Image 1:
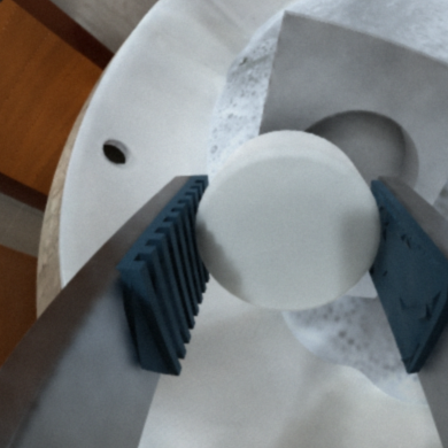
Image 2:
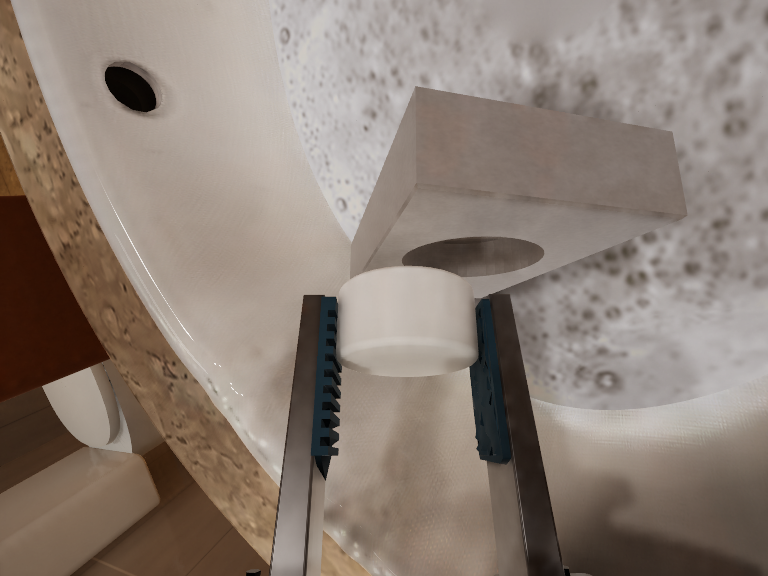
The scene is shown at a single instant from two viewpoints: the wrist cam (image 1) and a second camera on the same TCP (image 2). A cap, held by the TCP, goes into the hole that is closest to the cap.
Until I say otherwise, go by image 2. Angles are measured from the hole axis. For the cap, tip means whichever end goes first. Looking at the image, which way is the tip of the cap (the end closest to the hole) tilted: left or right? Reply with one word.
left
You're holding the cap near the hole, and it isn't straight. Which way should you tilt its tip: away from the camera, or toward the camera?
toward
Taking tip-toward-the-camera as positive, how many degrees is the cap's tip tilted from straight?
-13 degrees
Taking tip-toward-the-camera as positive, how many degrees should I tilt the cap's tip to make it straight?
13 degrees
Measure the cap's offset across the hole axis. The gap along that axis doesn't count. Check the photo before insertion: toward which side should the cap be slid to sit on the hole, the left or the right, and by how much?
The right, 19.9 mm
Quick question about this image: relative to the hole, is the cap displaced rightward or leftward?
It's displaced leftward.
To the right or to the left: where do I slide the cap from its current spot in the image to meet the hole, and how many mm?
To the right, 19.9 mm
